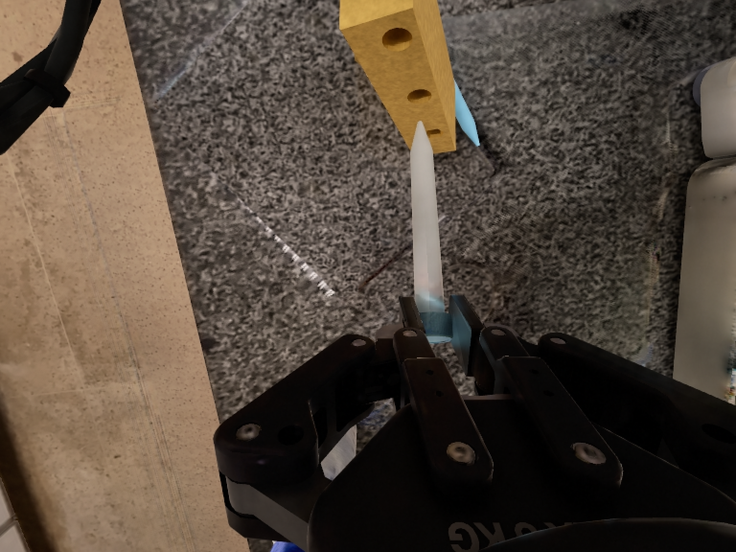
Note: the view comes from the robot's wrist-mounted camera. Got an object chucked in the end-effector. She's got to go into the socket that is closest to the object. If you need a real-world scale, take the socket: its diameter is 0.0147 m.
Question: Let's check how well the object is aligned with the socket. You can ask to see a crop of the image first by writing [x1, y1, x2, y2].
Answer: [340, 50, 500, 210]
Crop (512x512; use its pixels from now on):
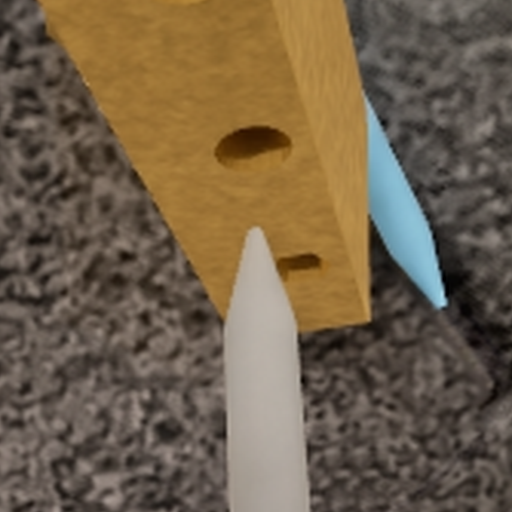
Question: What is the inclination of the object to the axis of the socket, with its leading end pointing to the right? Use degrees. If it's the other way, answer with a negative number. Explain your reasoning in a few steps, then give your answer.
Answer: Leading end at (255, 233)
50 mm back along its center line: (266, 455)
If it were straight, that would be at (255, 488)
The difference has a component of 11.2 px to the right
At about 5.57 px/mm, that's 11.2 / 5.57 = 2.0 mm
Its rear end leans asin(2.0 / 50) = 2° that way, so its leading end points to the left
=> -2
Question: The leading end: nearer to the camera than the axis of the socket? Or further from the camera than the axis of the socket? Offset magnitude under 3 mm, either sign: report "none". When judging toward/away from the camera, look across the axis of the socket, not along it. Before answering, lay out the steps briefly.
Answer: Leading end at (255, 233), socket at (253, 150)
Gap along the axis ≈ 16.9 mm
Pushed straight in, it lands at (254, 150)
Its miss has a component of 0.1 px nearer to the camera
Scale that way ≈ 3.12 px/mm
Offset = 0.1 / 3.12 = 0.0 mm
=> none
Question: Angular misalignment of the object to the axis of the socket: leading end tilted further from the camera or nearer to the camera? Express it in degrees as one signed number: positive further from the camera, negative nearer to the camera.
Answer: 15
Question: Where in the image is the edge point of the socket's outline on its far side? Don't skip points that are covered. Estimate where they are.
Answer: (253, 172)
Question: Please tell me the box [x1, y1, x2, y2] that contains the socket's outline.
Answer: [214, 126, 293, 172]
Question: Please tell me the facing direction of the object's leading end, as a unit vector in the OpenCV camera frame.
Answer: [0.01, -0.94, 0.35]
